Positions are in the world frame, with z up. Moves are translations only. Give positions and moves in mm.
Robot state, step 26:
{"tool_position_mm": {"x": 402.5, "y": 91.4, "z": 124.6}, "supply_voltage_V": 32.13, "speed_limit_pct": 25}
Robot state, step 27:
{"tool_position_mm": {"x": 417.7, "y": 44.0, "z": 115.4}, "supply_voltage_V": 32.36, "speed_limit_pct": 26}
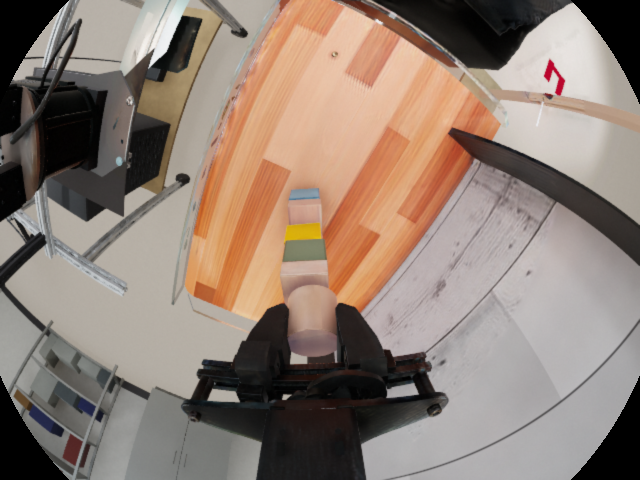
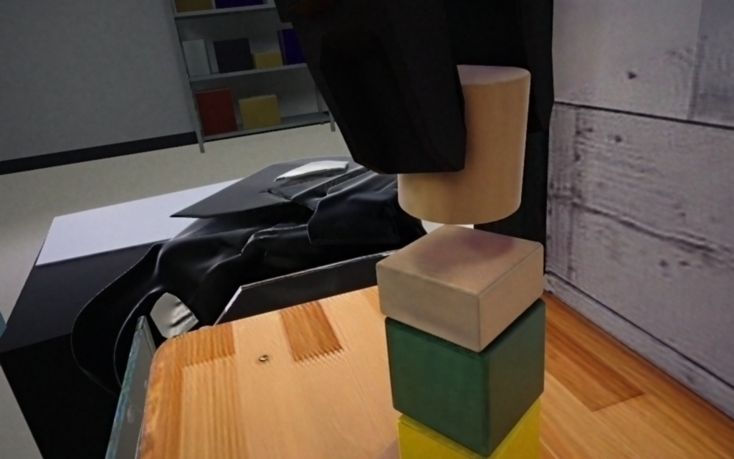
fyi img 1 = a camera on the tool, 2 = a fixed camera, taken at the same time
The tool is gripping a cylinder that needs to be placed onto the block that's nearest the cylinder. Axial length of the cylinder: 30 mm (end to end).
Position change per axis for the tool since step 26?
{"x": 15.2, "y": -47.4, "z": -9.2}
